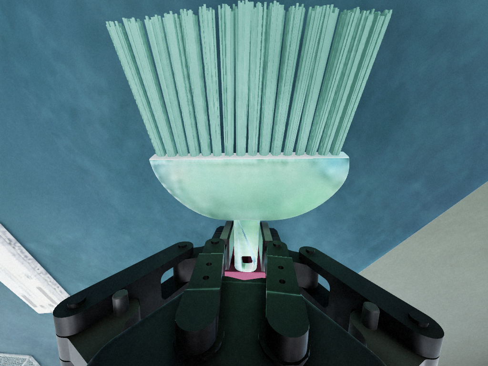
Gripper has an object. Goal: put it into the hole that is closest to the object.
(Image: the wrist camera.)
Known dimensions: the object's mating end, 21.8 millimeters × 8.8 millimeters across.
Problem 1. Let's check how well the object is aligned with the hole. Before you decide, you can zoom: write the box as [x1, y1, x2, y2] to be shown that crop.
[190, 210, 300, 320]
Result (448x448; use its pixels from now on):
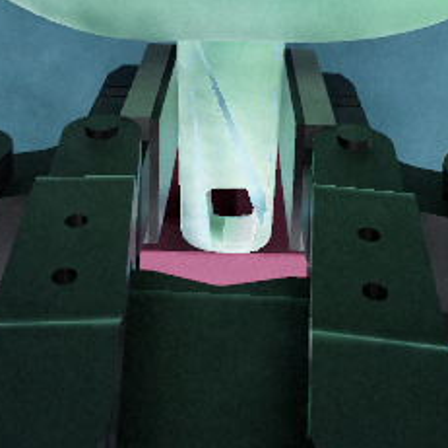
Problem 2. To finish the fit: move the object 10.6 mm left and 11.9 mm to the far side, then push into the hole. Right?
Not yet. Swing the object's rear end 8° to the far side, pivoting on its leading end. Then make that move, and push it straight in.
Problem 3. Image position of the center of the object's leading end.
[227, 238]
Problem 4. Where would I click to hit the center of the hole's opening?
[187, 201]
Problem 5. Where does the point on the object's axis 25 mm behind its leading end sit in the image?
[229, 177]
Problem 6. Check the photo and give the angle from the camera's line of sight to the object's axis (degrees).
31°
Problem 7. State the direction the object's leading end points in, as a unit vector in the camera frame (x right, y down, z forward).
[-0.01, 0.83, 0.55]
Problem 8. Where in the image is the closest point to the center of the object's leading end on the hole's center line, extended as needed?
[187, 198]
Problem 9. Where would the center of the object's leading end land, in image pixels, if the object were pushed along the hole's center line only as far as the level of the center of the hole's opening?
[227, 241]
